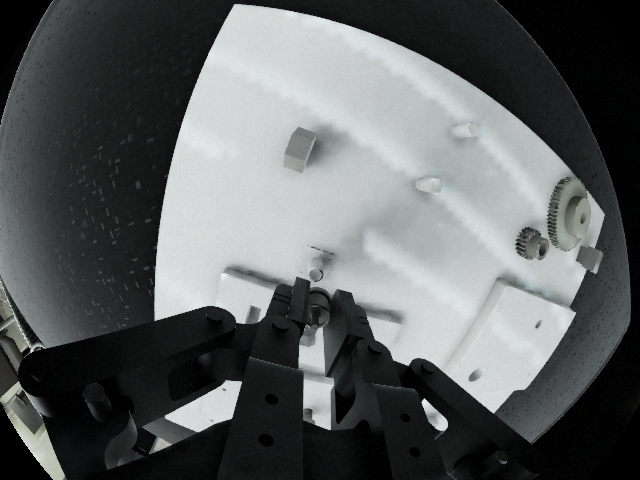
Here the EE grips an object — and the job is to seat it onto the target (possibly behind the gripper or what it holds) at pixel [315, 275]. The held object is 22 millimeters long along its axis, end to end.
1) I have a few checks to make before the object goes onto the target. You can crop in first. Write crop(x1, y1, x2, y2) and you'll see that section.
crop(260, 250, 370, 360)
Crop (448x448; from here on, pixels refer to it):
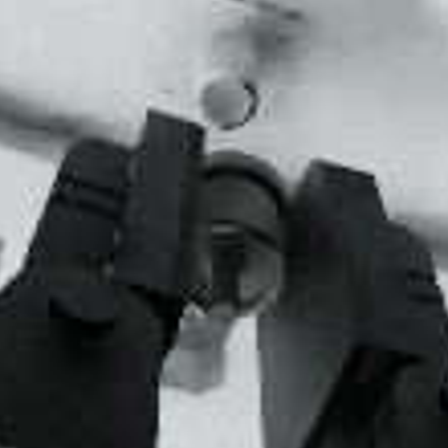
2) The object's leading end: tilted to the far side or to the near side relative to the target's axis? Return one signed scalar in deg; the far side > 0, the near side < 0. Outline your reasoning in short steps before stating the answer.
Leading end at (228, 201)
20 mm back along its center line: (223, 301)
If it were straight, that would be at (230, 294)
The difference has a component of 7.3 px to the far side
At about 7.76 px/mm, that's 7.3 / 7.76 = 0.9 mm
Its back end leans asin(0.9 / 20) = 3° that way, so its leading end points to the near side
=> -3
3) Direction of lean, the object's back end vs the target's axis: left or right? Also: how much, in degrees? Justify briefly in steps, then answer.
Leading end at (228, 201)
20 mm back along its center line: (223, 301)
If it were straight, that would be at (230, 294)
The difference has a component of 6.7 px left
At about 9.64 px/mm, that's 6.7 / 9.64 = 0.7 mm
Its back end leans asin(0.7 / 20) = 2° that way, so its leading end points right
=> Left, 2 deg
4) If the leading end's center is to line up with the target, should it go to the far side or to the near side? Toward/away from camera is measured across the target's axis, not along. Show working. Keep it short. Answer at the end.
Leading end at (228, 201), target at (225, 102)
Gap along the axis ≈ 8.8 mm
Pushed straight on, it lands at (228, 168)
Its miss has a component of 66.2 px to the far side
Scale that way ≈ 7.05 px/mm
Offset = 66.2 / 7.05 = 9.4 mm
=> Near side
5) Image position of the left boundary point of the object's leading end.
(167, 200)
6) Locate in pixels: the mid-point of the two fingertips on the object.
(232, 242)
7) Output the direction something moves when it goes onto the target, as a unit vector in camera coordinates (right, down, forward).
[-0.02, -0.27, 0.96]
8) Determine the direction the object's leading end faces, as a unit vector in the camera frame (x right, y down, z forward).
[0.01, -0.32, 0.95]
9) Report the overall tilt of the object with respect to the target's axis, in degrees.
3 deg
